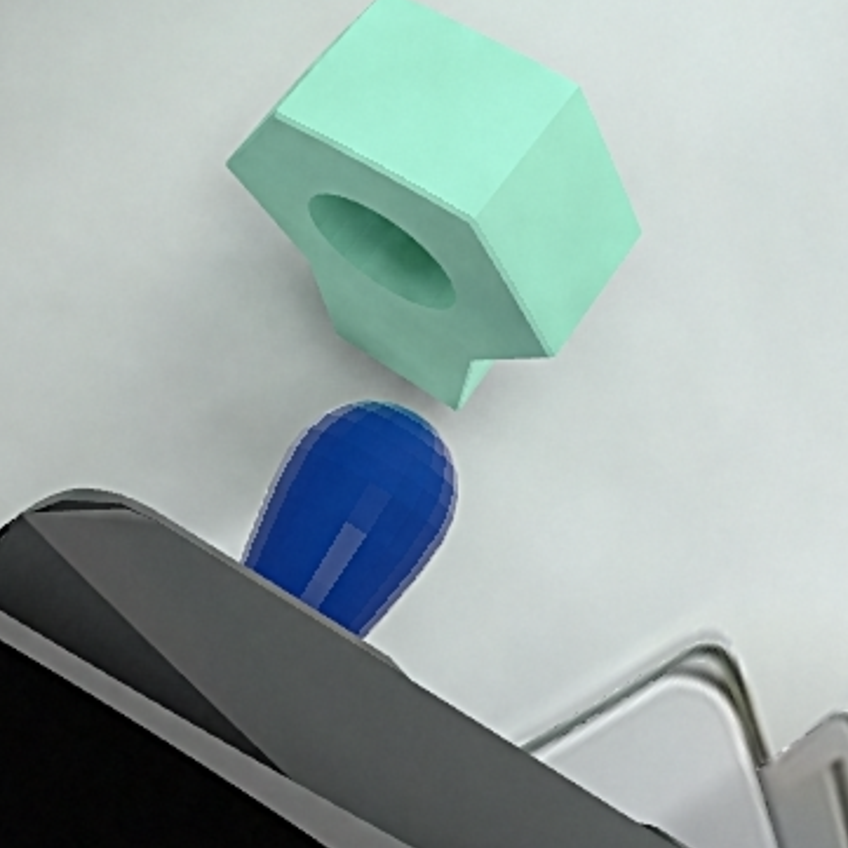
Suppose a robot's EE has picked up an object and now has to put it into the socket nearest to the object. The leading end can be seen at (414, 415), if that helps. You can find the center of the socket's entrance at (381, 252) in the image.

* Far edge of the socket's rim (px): (368, 277)
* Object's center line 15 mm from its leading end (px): (350, 520)
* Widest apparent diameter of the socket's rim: 179 px
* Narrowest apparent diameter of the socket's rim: 59 px
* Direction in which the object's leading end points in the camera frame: [0.51, -0.86, -0.03]
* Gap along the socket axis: 15 mm
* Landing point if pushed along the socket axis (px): (485, 317)
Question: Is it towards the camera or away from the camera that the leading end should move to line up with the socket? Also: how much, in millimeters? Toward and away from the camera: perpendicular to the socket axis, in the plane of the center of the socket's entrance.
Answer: 4 mm away
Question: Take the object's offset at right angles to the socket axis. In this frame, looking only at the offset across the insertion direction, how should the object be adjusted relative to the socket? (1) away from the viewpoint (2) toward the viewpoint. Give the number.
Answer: 1
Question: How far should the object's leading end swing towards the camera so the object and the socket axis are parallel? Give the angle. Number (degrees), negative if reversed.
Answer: 1
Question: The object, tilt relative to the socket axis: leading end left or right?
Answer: Left
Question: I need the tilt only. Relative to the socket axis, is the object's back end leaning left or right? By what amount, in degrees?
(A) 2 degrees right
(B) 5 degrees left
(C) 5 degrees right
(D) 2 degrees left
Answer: C
